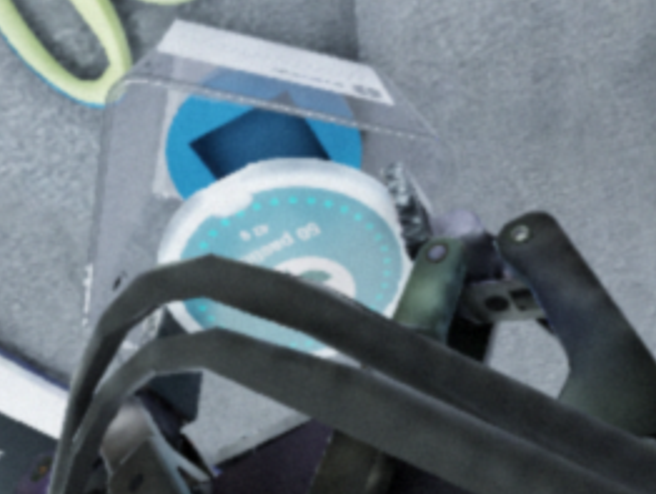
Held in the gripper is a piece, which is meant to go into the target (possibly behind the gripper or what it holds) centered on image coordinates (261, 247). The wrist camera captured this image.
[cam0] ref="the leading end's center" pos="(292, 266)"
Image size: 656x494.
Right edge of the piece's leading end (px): (416, 260)
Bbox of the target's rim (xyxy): [85, 76, 454, 364]
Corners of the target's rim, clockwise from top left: (116, 76), (454, 149), (360, 364), (85, 337)
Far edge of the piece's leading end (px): (291, 353)
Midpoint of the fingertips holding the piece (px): (290, 232)
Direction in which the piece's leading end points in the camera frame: [-0.14, -0.49, 0.86]
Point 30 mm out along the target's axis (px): (259, 321)
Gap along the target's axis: 8.0 mm

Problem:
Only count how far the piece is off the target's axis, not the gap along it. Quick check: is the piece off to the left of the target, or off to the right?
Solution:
It's off to the right.

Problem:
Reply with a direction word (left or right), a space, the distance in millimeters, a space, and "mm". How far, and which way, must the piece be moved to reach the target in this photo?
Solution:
left 9.5 mm
